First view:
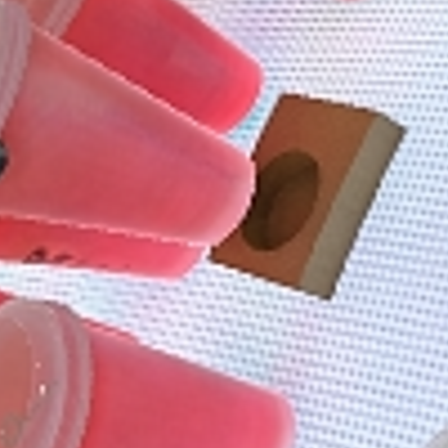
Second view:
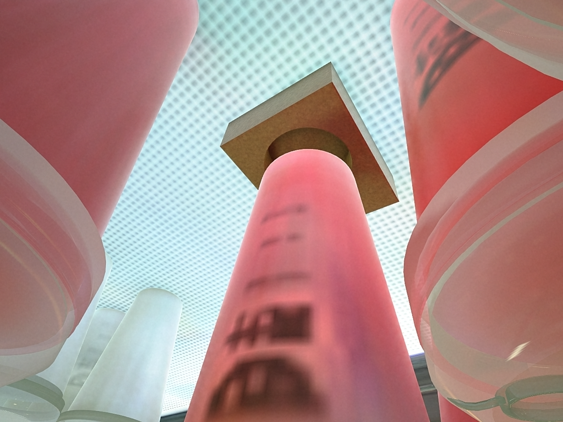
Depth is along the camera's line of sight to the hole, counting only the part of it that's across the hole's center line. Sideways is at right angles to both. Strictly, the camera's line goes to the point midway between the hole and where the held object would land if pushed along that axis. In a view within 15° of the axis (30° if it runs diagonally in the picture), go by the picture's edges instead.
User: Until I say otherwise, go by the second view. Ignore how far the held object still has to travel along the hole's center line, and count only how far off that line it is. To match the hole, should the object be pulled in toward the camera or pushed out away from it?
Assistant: Pushed out
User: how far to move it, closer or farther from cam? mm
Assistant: farther, 12.0 mm
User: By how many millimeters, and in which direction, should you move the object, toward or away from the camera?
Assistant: 12.0 mm away from the camera
